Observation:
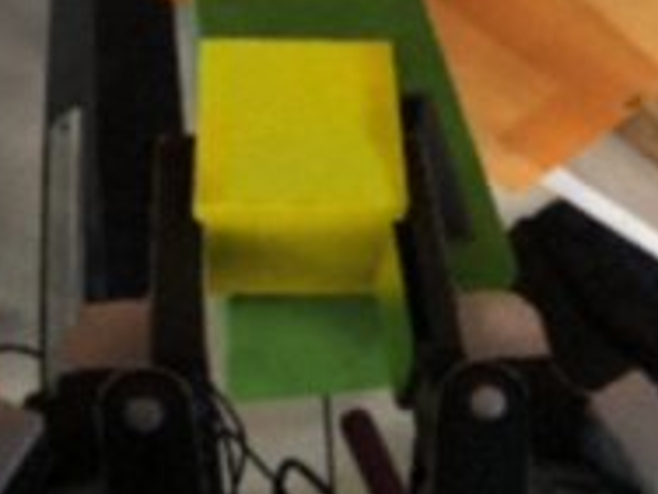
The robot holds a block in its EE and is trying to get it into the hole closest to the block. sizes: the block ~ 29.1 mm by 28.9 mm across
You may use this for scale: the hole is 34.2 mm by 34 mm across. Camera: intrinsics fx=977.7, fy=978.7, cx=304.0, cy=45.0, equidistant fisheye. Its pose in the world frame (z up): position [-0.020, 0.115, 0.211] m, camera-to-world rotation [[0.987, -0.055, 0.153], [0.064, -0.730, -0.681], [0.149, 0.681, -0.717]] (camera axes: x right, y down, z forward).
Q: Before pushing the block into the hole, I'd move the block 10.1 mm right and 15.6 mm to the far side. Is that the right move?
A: Not yet. Tilt the block's rear end 9° to the far side, pivoting on its leading end. Turn it 6° counterclockwise, as seen from its rear end. Then make that move, and slide it straight in.
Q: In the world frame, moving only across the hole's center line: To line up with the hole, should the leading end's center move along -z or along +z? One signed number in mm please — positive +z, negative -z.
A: -12.5
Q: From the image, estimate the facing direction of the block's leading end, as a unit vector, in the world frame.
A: [0.03, -0.99, -0.15]
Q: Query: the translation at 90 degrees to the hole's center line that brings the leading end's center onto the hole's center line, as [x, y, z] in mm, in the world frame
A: [13.8, 0.0, -12.5]
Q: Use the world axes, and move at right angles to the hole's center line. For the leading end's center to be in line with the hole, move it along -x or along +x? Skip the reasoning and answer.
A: +x
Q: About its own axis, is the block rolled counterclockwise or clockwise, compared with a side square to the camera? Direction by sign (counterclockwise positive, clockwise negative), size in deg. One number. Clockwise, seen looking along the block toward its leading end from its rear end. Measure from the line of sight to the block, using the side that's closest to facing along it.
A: 6
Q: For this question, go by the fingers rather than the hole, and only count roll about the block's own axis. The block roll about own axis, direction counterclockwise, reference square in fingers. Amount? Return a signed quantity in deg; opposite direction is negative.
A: 0
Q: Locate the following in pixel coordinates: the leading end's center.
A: (289, 215)
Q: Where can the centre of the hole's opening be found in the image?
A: (354, 169)
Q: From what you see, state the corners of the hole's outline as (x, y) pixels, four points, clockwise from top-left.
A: (249, 107), (423, 96), (467, 236), (272, 254)
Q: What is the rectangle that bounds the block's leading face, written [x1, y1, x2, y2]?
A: [200, 142, 381, 294]
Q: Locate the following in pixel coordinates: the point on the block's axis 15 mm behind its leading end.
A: (293, 169)
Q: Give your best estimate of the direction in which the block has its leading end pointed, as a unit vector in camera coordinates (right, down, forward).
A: [-0.06, 0.62, 0.78]
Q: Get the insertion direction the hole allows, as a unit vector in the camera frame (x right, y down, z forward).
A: [-0.06, 0.73, 0.68]
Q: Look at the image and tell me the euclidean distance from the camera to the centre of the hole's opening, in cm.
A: 17.7 cm
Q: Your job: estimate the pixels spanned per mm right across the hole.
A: 5.5
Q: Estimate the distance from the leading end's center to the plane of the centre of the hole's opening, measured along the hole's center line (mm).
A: 4.5
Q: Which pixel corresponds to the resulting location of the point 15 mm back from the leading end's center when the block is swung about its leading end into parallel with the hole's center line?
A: (294, 157)
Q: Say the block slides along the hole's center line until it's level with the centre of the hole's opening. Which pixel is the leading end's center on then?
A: (287, 231)
